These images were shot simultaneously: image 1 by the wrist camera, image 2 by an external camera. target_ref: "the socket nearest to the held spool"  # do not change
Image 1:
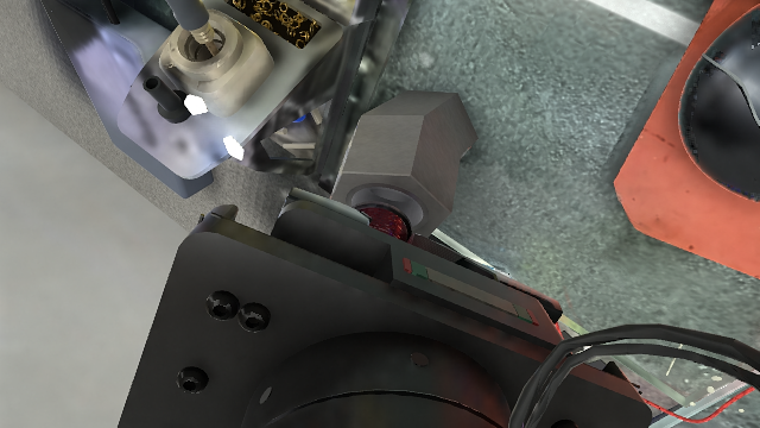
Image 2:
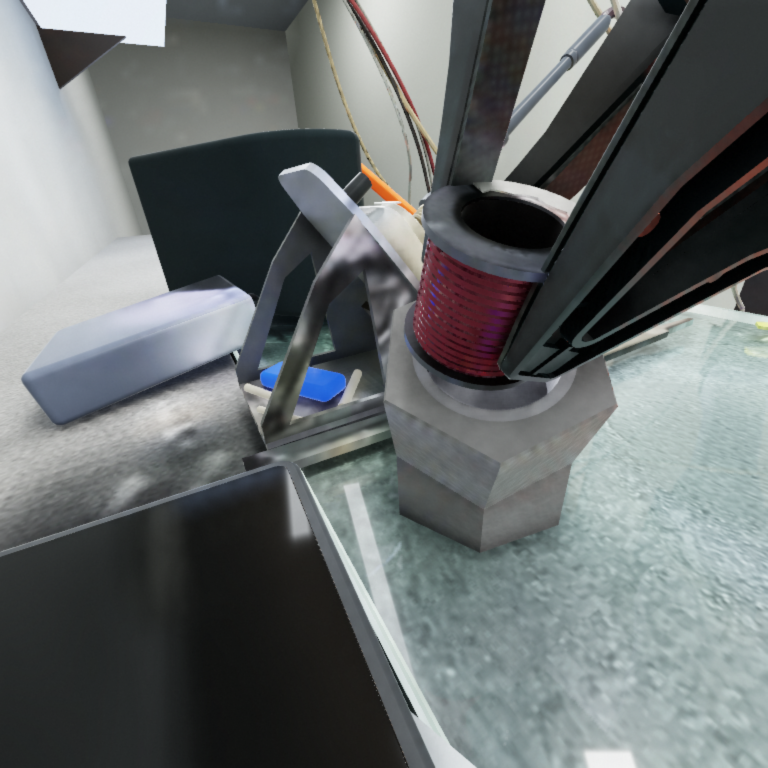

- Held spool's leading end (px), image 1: (377, 227)
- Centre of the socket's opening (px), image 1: (386, 209)
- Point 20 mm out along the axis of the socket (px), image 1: (376, 249)
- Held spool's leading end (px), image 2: (472, 336)
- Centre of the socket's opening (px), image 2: (491, 350)
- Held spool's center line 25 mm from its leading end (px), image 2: (511, 226)
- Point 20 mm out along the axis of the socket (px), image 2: (504, 285)
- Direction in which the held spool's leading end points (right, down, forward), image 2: [-0.08, 0.64, 0.76]
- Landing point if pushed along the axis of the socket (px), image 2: (470, 356)
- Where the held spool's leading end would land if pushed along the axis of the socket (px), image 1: (380, 213)
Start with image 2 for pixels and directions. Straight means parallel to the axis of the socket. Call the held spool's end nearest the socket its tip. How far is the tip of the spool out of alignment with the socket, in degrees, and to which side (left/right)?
9.3 degrees, left
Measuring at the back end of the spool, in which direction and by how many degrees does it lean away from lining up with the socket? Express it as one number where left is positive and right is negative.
-9.3°
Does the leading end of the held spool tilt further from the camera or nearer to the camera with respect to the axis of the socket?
Nearer
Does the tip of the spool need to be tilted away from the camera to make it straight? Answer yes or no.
yes
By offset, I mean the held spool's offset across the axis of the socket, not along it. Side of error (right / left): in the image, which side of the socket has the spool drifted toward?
Left
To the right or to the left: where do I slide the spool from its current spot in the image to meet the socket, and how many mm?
To the right, 5 mm
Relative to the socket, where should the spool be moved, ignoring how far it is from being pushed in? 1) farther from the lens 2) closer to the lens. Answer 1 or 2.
1
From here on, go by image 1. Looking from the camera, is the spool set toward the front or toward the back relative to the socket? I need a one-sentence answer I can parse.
It is set toward the back.
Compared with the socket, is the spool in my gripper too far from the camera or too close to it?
It's too far from the camera.
